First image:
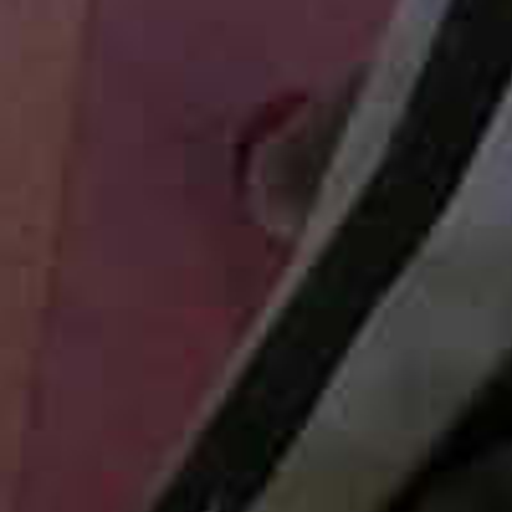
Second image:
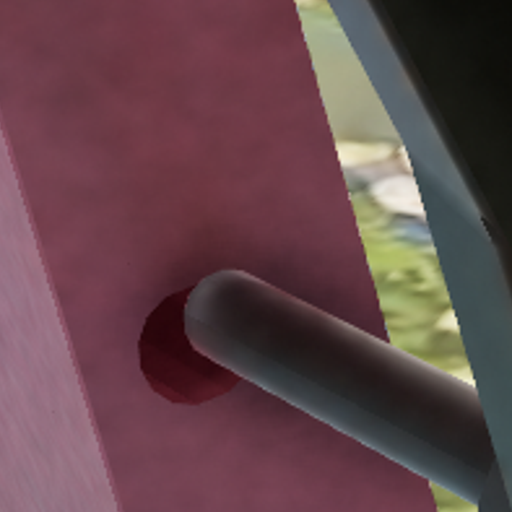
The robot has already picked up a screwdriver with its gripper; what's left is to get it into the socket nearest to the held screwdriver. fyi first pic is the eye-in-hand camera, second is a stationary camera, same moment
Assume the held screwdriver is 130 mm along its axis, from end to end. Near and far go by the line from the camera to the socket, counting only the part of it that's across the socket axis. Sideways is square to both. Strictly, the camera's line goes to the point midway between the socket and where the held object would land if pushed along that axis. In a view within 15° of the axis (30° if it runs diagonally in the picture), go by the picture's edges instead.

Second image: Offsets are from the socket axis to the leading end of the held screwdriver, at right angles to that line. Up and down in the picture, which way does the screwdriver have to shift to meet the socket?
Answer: Down
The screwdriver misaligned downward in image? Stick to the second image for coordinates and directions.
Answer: No
